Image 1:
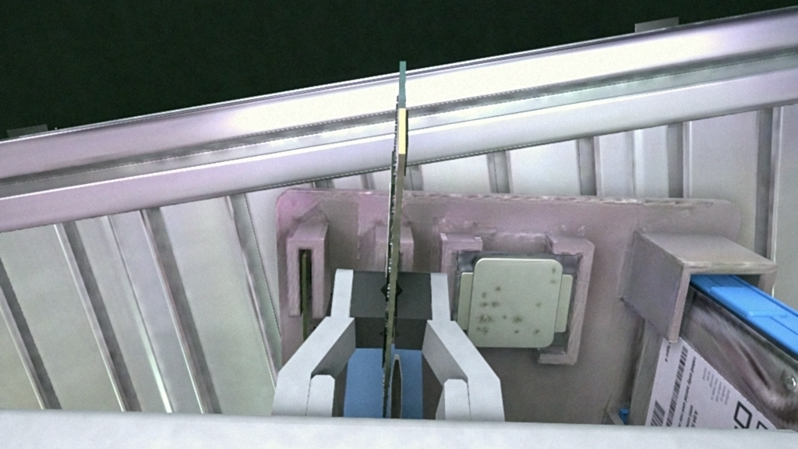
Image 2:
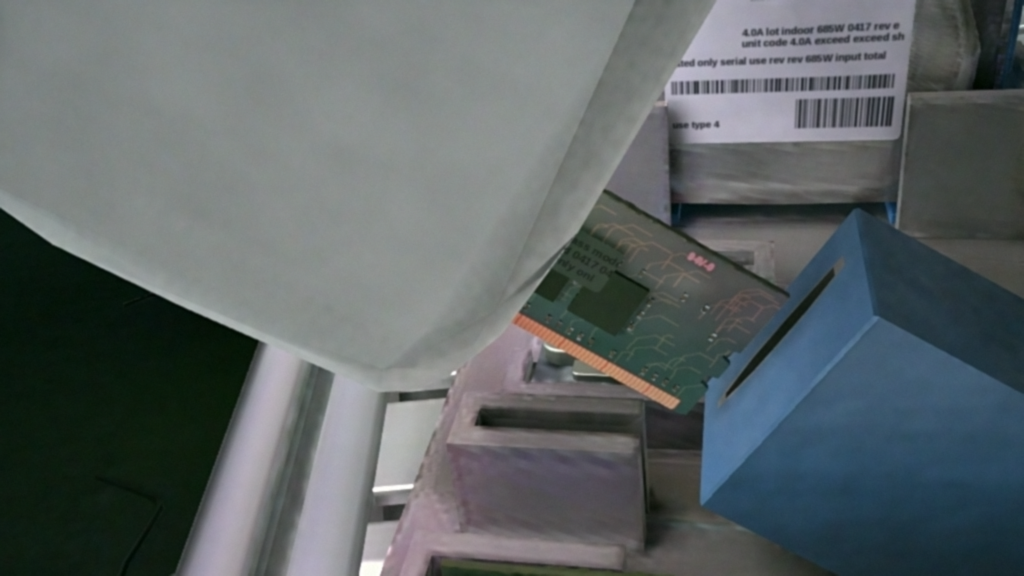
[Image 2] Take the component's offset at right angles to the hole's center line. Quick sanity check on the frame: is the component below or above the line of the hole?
Below
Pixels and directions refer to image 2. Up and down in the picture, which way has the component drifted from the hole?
Down
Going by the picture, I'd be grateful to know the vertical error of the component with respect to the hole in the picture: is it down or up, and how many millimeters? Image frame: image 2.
Down, 6.4 mm
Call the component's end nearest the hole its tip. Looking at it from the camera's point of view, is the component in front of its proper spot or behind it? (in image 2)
front
